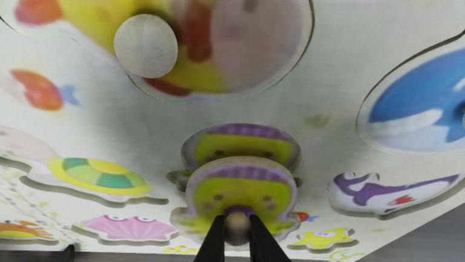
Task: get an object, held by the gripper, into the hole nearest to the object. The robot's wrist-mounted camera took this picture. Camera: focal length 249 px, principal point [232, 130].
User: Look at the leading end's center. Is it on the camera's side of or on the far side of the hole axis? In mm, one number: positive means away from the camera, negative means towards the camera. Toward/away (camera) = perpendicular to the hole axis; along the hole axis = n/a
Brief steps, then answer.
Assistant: Leading end at [238, 207], hole at [238, 172]
Gap along the axis ≈ 9.4 mm
Pushed straight in, it lands at [237, 188]
Its miss has a component of 15.9 px away from the camera
Scale that way ≈ 1.14 px/mm
Offset = 15.9 / 1.14 = 13.9 mm
Final answer: +13.9
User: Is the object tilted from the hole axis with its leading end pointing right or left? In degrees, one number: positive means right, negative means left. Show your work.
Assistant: Leading end at [238, 207]
10 mm back along its center line: [239, 227]
If it were straight, that would be at [238, 230]
The difference has a component of 0.5 px right
At about 2.39 px/mm, that's 0.5 / 2.39 = 0.2 mm
Its rear end leans asin(0.2 / 10) = 1° that way, so its leading end points left
Final answer: -1
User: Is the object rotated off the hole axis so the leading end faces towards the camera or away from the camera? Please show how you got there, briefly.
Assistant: If it were straight, the object would be seen about 65° from end-on
It's seen about 52° from end-on
Its rear end leans 65 - 52 = 13° towards the camera, so its leading end points away from the camera
Final answer: Away
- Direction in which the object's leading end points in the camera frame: [-0.03, -0.57, 0.82]
